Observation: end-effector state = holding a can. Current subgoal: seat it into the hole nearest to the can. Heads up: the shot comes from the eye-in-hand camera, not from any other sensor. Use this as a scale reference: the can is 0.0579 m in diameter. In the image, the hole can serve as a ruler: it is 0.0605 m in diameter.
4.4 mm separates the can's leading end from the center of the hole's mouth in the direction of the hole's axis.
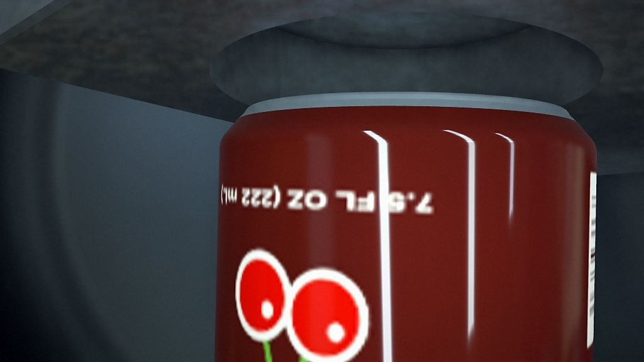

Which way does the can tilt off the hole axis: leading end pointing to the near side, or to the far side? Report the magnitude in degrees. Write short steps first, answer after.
If it were straight, the can would be seen about 76° from end-on
It's seen about 84° from end-on
Its back end leans 84 - 76 = 8° to the far side, so its leading end points to the near side
Answer: 8 degrees to the near side
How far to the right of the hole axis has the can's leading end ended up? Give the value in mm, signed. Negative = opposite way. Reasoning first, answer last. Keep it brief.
Leading end at (402, 113), hole at (399, 86)
Gap along the axis ≈ 4.4 mm
Pushed straight in, it lands at (403, 86)
Its miss has a component of 3.7 px right
Scale that way ≈ 6.24 px/mm
Offset = 3.7 / 6.24 = 0.6 mm
Answer: +0.6
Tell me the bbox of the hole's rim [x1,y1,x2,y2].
[210, 12, 601, 128]
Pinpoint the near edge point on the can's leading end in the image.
(403, 89)
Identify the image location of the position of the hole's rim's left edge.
(216, 85)
